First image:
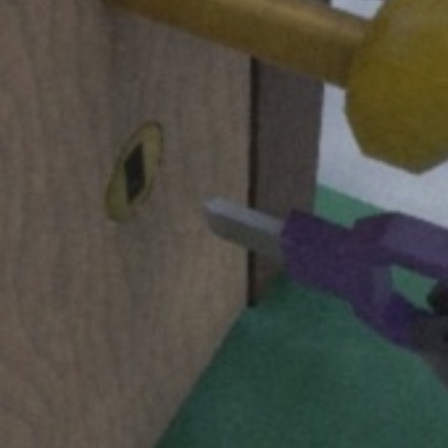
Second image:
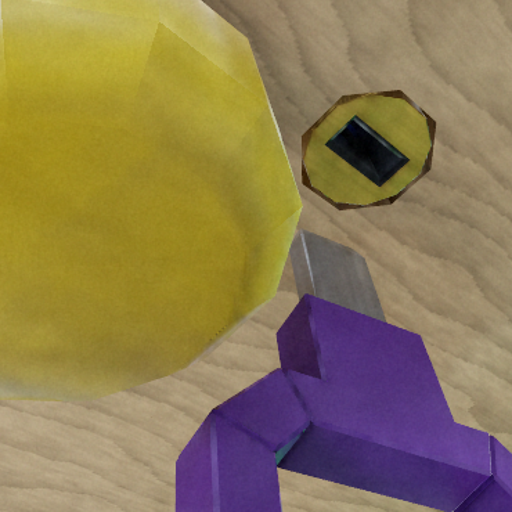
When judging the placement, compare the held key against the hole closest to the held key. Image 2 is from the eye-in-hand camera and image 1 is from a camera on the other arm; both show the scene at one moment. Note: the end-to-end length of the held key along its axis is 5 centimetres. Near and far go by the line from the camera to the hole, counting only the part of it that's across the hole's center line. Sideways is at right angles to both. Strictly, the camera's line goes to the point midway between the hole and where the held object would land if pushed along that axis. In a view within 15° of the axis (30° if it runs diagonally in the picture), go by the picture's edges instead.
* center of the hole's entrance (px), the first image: [134, 173]
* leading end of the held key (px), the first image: [205, 212]
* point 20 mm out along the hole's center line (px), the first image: [237, 216]
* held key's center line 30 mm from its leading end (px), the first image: [377, 276]
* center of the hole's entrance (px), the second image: [367, 153]
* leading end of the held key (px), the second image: [324, 242]
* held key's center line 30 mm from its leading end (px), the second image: [384, 461]
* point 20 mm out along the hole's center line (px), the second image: [412, 244]
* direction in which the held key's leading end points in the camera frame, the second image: [-0.12, -0.53, 0.84]
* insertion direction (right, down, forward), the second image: [-0.17, -0.57, 0.81]
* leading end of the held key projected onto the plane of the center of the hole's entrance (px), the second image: [296, 160]
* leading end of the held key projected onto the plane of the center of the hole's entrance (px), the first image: [110, 172]
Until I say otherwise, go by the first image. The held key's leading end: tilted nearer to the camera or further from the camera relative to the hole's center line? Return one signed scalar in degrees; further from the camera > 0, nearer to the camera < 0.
3.4
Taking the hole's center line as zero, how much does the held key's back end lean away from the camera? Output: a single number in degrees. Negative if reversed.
-3.4
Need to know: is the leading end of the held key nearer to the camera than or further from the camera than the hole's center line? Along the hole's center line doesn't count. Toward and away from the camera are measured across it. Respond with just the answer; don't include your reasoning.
nearer
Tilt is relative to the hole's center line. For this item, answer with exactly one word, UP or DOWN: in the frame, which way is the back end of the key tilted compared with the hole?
UP
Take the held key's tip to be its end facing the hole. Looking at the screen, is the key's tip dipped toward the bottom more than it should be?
Yes
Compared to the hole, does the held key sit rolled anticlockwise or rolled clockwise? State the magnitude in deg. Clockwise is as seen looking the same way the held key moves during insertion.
anticlockwise, 15.0 deg
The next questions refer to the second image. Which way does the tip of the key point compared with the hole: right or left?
Right
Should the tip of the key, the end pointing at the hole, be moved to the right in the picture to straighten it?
No
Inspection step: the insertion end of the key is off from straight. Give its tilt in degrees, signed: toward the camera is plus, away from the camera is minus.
-3.9°
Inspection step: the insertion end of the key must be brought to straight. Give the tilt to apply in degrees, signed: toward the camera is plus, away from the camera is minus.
3.9°
